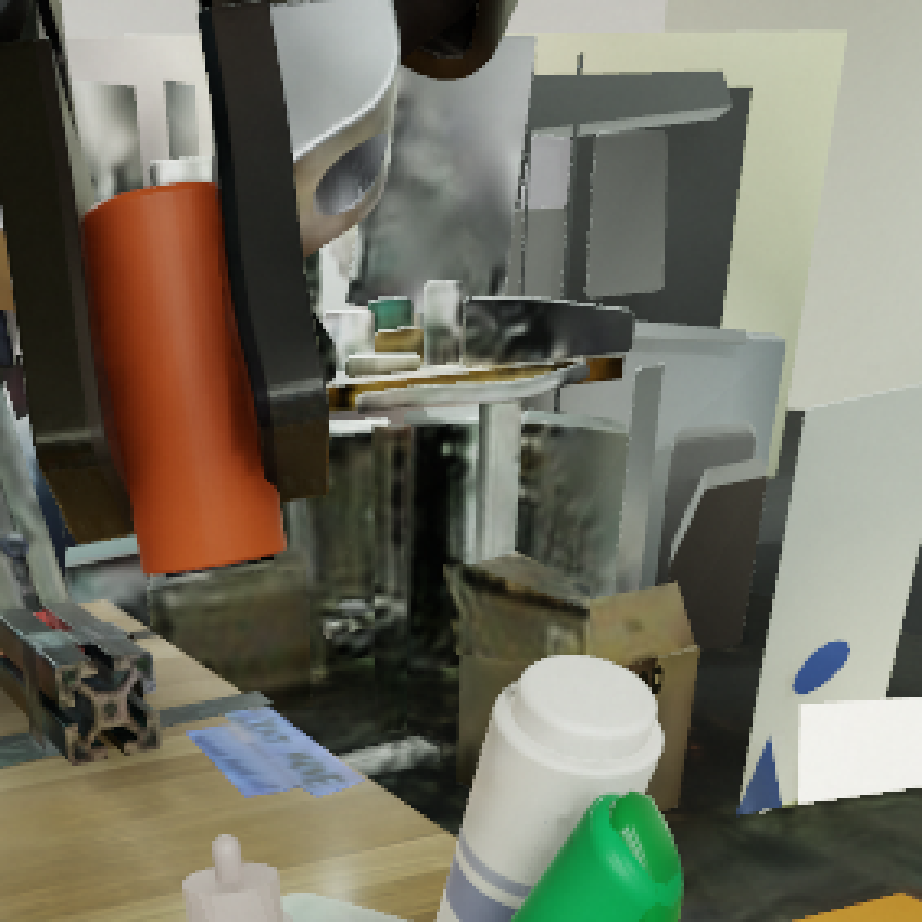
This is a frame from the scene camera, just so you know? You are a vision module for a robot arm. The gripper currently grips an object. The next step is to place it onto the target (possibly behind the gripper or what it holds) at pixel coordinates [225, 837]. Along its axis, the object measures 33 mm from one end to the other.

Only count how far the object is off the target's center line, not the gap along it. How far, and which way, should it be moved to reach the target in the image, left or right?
1.2 mm left
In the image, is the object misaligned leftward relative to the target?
No
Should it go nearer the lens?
Yes
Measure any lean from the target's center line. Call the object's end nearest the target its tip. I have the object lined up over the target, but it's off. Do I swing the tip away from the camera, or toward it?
Away from the camera.
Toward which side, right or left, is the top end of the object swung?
left
